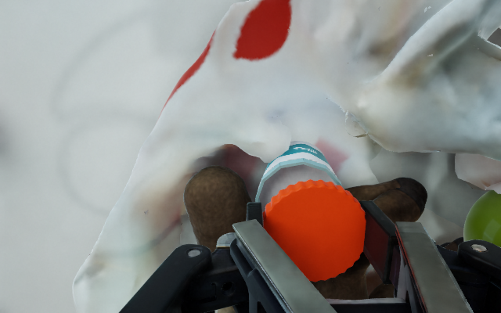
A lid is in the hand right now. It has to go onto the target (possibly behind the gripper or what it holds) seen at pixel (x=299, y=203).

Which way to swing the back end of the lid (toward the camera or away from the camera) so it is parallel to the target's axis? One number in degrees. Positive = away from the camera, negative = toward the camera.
2
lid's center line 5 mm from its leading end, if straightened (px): (311, 233)
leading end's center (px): (311, 228)
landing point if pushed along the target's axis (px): (310, 218)
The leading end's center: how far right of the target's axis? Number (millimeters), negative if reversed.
4.6
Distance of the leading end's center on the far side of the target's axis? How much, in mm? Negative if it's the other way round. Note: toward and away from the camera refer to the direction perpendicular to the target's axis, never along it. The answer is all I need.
9.0
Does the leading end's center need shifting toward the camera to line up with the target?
yes
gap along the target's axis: 9.1 mm
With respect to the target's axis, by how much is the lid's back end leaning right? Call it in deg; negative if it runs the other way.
7
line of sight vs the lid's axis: 30°
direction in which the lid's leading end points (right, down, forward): [-0.01, -0.28, 0.96]
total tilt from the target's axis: 7°
